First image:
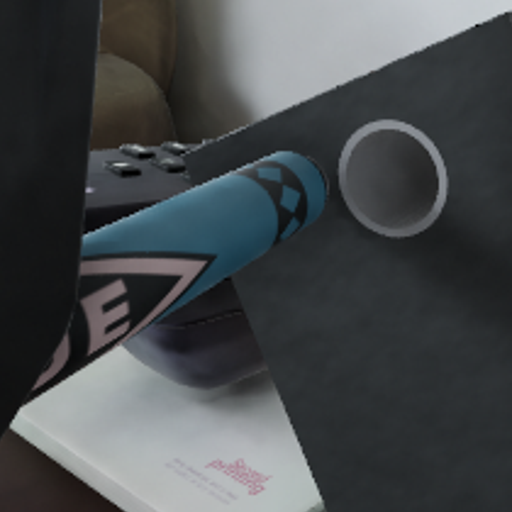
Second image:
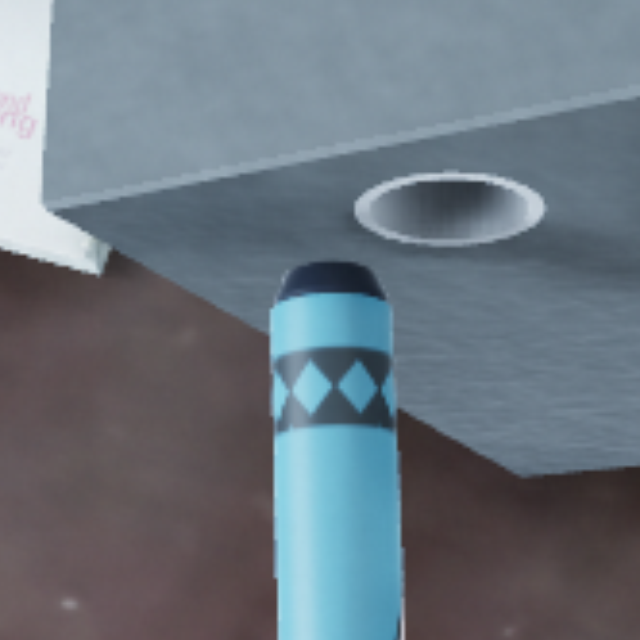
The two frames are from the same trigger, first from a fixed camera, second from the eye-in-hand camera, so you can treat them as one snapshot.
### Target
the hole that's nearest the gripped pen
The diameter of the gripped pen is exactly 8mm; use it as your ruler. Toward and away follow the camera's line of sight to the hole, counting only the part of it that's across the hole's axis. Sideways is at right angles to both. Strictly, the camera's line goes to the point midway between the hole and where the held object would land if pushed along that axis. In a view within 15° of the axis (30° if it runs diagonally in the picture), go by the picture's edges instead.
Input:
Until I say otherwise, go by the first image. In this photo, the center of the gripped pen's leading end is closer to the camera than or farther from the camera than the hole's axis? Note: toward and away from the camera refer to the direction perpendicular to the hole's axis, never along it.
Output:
farther
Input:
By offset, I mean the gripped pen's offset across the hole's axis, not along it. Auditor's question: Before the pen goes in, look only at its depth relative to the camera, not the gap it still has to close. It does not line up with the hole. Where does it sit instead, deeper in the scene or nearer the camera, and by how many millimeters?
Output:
Deeper in the scene, 7.1 mm
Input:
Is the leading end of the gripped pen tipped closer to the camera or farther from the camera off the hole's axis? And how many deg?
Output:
farther, 1.2 deg
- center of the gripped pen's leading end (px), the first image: (305, 182)
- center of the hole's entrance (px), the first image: (391, 179)
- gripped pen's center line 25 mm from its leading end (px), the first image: (130, 275)
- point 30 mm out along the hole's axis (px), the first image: (198, 280)
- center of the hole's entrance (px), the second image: (449, 211)
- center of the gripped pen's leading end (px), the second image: (329, 267)
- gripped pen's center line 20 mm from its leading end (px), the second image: (339, 566)
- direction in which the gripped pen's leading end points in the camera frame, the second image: [-0.04, -0.98, 0.21]
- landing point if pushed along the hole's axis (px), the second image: (330, 212)
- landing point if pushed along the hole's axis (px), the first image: (325, 173)
